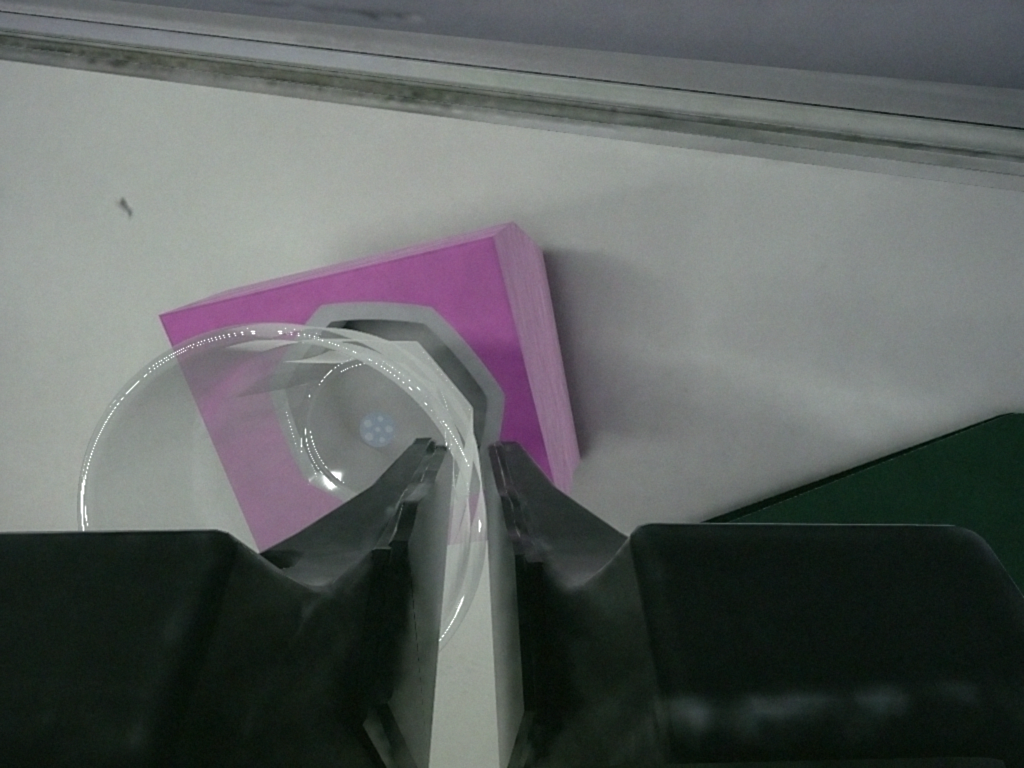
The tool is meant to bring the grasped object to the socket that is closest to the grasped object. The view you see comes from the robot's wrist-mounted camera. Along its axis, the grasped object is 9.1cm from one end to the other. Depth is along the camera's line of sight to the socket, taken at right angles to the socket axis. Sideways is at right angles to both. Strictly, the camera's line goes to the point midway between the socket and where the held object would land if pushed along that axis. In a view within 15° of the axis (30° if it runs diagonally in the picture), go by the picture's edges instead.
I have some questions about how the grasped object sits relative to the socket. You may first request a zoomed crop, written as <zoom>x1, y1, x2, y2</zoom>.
<zoom>130, 180, 680, 730</zoom>
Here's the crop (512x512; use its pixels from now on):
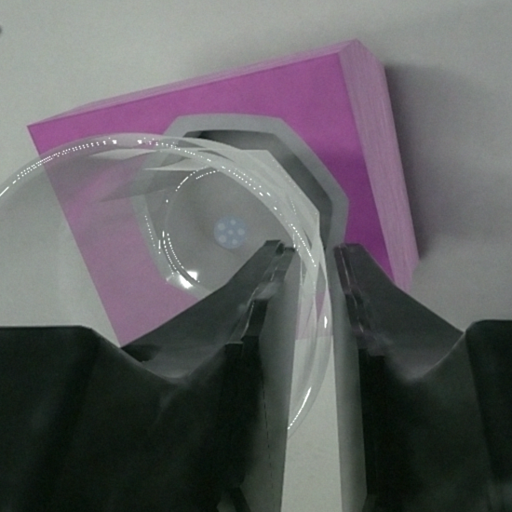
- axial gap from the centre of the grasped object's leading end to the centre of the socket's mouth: 8.9 mm
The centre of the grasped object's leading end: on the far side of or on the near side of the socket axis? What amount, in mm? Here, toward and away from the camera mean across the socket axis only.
0.4 mm to the far side
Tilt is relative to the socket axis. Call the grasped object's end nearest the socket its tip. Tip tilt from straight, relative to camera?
13.3° away from the camera.
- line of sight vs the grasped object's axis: 18.3 deg
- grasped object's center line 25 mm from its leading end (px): [214, 248]
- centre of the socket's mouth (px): [238, 219]
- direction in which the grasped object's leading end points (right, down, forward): [0.01, -0.16, 0.99]
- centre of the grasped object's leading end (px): [231, 231]
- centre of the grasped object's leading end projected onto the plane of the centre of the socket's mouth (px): [239, 221]
